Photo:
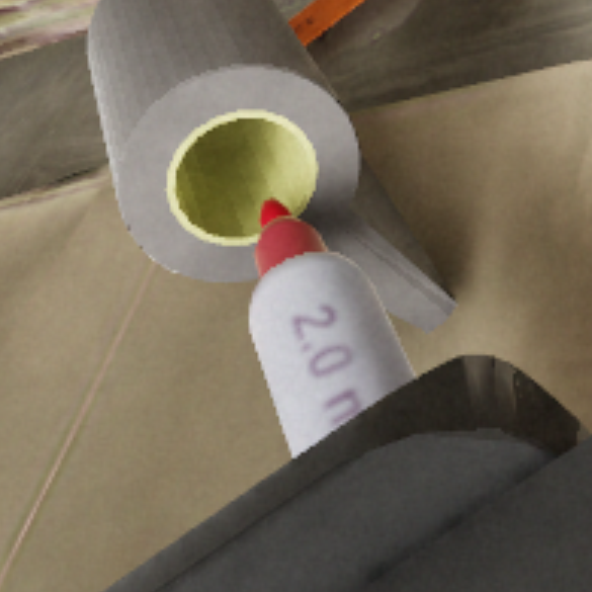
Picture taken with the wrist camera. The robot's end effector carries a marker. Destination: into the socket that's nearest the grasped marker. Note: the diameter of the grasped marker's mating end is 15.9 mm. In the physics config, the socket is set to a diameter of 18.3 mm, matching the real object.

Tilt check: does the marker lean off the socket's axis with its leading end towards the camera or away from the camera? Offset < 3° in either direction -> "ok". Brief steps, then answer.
Leading end at [269, 203]
30 mm back along its center line: [337, 372]
If it were straight, that would be at [327, 334]
The difference has a component of 42.1 px away from the camera
At about 6.73 px/mm, that's 42.1 / 6.73 = 6.3 mm
Its tail end leans asin(6.3 / 30) = 12° that way, so its leading end points towards the camera
Answer: towards

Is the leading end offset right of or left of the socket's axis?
right

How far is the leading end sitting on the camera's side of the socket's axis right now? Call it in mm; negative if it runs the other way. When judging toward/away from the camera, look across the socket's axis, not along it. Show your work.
Leading end at [269, 203], socket at [243, 179]
Gap along the axis ≈ 0.3 mm
Pushed straight in, it lands at [268, 201]
Its miss has a component of 30.5 px away from the camera
Scale that way ≈ 6.28 px/mm
Offset = 30.5 / 6.28 = 4.9 mm
Answer: -4.9
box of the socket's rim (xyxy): [175, 118, 308, 238]
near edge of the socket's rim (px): [218, 123]
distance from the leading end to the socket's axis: 5.2 mm
